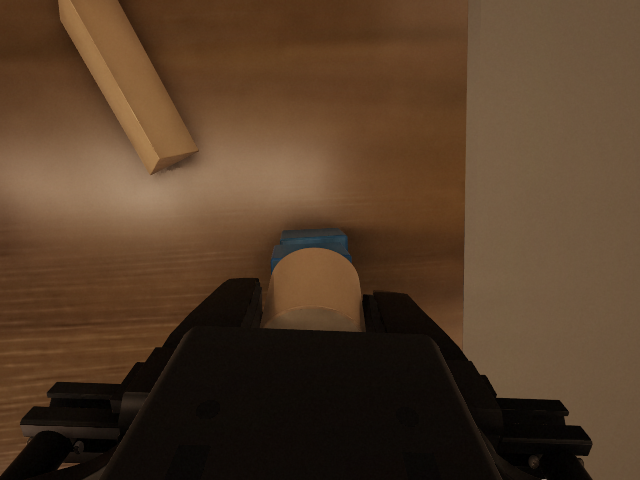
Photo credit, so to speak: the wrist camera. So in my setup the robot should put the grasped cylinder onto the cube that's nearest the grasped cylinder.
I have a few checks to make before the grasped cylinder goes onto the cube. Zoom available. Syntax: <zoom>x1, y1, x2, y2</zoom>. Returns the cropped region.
<zoom>230, 190, 430, 390</zoom>
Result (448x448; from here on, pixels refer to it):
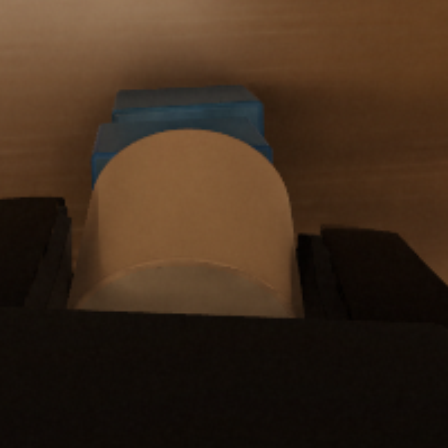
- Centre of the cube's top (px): [184, 235]
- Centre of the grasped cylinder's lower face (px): [190, 213]
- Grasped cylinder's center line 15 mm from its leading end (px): [187, 280]
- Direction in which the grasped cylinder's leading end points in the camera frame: [0.01, -0.48, 0.88]
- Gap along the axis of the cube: 8.6 mm
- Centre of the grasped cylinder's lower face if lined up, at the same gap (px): [187, 253]
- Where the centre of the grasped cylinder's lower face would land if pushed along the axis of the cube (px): [186, 198]
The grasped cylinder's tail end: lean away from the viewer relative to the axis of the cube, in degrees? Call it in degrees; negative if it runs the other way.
18
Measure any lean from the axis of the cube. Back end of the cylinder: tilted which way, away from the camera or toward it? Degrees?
Away from the camera, 18°
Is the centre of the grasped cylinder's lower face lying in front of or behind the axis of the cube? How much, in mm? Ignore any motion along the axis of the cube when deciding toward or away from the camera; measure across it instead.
In front, 5.8 mm
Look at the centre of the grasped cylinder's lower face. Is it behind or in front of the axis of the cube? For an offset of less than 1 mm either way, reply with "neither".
In front
